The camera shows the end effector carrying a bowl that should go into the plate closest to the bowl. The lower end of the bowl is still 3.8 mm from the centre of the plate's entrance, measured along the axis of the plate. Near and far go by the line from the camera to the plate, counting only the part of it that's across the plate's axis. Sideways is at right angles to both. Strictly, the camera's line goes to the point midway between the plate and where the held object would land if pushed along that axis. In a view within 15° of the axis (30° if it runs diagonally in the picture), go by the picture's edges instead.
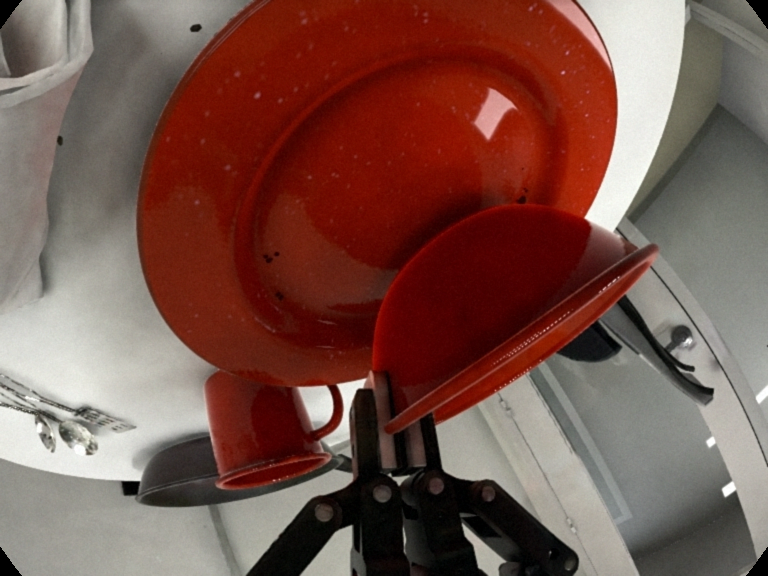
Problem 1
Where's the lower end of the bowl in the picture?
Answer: x=462, y=271

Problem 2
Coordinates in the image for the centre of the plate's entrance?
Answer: x=453, y=239

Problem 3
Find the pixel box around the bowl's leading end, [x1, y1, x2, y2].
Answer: [384, 204, 529, 322]

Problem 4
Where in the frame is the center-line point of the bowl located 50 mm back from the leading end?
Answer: x=514, y=346

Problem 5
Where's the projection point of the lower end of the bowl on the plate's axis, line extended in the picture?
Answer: x=457, y=244

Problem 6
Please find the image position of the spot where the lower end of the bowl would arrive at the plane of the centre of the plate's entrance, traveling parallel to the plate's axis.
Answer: x=459, y=266

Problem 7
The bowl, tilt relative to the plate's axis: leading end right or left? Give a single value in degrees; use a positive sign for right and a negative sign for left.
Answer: 0

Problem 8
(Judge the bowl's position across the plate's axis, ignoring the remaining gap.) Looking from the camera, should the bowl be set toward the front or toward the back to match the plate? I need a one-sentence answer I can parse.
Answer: It should be set toward the front.

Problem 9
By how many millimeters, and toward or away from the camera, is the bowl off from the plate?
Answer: 25 mm away from the camera.

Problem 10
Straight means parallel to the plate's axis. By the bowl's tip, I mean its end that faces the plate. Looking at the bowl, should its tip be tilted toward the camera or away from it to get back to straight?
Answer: away

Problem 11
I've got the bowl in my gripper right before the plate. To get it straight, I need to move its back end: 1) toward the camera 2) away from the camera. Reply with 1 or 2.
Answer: 1

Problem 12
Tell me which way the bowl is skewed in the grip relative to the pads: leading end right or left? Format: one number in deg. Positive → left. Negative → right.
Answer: 21
